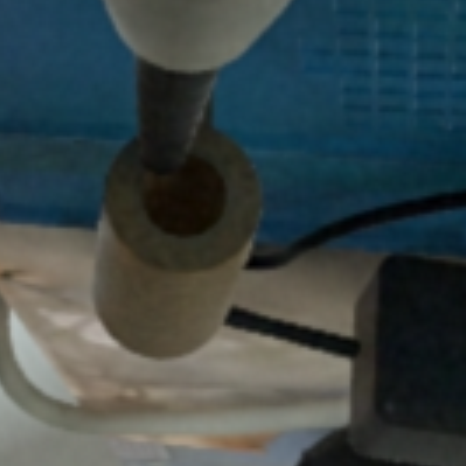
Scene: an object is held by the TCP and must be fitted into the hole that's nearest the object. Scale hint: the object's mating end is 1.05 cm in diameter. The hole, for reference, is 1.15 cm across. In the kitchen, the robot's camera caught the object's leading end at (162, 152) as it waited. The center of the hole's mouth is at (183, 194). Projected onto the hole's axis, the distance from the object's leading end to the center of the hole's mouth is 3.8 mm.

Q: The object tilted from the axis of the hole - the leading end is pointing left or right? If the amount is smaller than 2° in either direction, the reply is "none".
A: none
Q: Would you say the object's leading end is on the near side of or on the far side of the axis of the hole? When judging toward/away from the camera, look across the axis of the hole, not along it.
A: far side
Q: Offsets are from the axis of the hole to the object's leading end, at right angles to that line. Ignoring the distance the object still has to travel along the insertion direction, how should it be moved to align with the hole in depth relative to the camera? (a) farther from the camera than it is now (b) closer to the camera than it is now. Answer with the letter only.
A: b
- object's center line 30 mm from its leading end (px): (179, 47)
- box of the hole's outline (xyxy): [140, 153, 227, 237]
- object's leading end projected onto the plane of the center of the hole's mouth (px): (160, 164)
